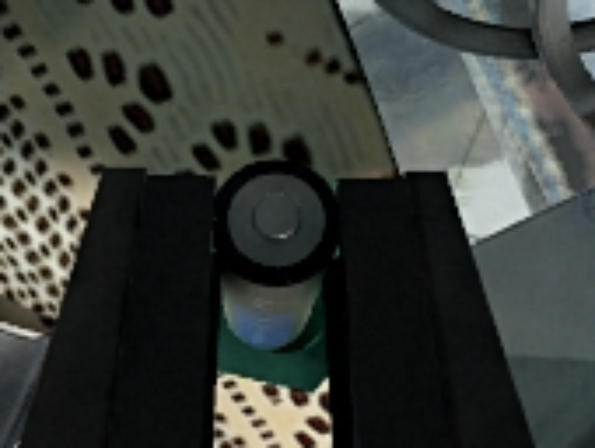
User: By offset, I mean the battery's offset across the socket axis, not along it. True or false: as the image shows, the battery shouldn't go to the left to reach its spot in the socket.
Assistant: True
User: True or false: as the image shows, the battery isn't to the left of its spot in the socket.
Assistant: False
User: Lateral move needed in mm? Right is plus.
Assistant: 2.8 mm
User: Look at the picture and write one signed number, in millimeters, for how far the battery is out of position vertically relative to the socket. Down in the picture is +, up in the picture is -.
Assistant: +1.9 mm
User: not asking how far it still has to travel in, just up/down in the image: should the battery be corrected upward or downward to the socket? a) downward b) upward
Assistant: b
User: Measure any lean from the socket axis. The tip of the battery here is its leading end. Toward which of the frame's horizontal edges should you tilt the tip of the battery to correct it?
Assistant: Toward the top edge
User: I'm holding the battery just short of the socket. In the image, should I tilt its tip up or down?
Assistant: Up
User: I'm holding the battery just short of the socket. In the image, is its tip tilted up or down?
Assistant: Down
